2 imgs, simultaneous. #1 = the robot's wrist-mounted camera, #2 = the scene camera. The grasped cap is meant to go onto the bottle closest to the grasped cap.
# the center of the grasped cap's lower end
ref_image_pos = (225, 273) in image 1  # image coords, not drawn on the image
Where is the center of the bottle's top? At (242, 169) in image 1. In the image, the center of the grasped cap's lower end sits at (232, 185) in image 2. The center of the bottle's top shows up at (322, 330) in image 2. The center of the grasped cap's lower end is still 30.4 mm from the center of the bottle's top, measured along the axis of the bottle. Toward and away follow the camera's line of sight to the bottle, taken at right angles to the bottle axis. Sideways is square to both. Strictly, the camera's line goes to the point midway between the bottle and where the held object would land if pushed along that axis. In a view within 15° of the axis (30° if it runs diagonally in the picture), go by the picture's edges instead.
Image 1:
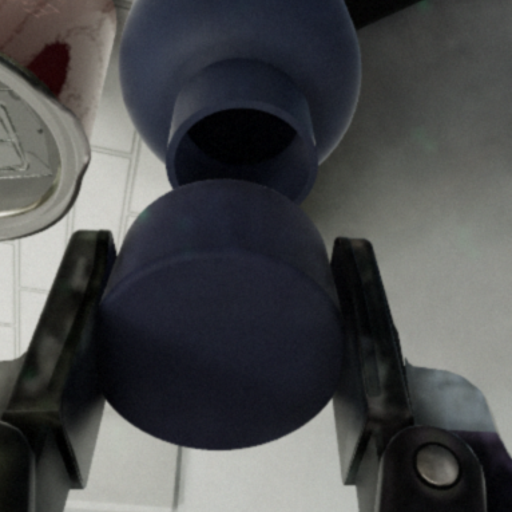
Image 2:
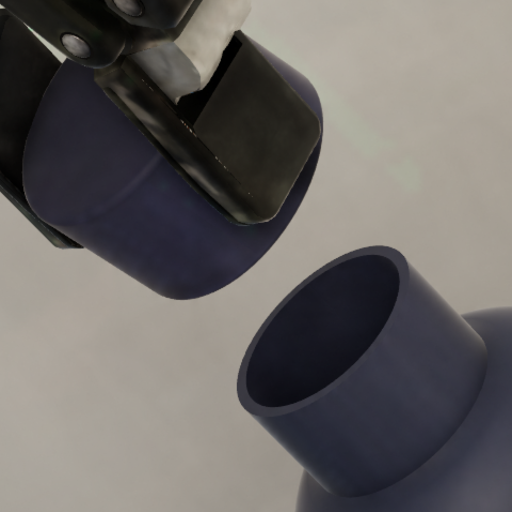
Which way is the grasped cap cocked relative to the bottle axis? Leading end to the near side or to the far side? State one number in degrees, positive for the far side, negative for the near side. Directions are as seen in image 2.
+8

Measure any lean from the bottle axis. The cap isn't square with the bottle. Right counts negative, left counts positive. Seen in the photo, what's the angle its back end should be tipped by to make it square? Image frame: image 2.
-10°

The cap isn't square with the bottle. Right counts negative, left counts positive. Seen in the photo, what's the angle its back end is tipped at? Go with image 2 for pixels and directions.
10°
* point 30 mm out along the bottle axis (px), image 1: (243, 255)
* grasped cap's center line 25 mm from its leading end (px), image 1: (220, 353)
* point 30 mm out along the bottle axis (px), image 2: (206, 211)
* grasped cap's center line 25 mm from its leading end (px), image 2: (120, 111)
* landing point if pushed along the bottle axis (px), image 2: (348, 306)
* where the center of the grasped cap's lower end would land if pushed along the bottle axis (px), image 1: (227, 184)
